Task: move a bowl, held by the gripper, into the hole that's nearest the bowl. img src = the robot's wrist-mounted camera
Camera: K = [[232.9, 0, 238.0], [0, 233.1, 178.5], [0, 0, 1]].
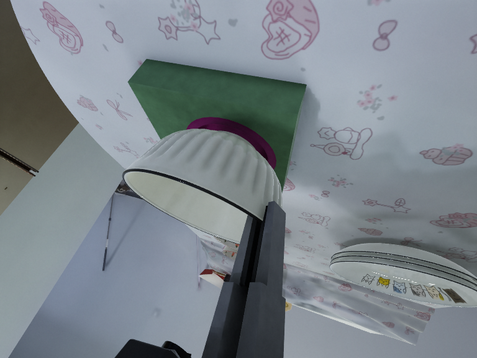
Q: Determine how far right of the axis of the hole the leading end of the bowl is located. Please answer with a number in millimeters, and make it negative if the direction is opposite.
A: +1
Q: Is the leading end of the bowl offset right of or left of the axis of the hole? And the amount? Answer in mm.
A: Right, 1 mm
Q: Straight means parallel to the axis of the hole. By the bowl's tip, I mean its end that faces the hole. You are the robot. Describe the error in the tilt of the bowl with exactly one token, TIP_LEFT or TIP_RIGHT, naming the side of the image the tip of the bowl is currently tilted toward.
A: TIP_RIGHT
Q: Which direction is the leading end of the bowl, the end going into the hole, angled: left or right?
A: right
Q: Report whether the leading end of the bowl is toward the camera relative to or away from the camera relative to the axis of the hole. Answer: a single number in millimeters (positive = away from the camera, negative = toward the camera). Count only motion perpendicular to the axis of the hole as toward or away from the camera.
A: -33
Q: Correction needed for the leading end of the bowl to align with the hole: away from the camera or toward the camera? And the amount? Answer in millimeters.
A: Away, 33 mm
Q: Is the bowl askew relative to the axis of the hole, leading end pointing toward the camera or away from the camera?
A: Toward
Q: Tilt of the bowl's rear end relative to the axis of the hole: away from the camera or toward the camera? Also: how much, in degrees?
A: Away, 3 degrees
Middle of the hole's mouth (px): (229, 152)
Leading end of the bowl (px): (232, 149)
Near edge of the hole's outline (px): (239, 129)
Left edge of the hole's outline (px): (193, 136)
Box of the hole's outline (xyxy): [193, 124, 267, 174]
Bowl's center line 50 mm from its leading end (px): (207, 201)
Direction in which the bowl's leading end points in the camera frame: [0.36, -0.84, 0.40]
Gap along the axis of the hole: 17 mm
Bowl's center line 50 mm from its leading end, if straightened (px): (209, 201)
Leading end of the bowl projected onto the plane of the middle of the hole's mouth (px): (238, 134)
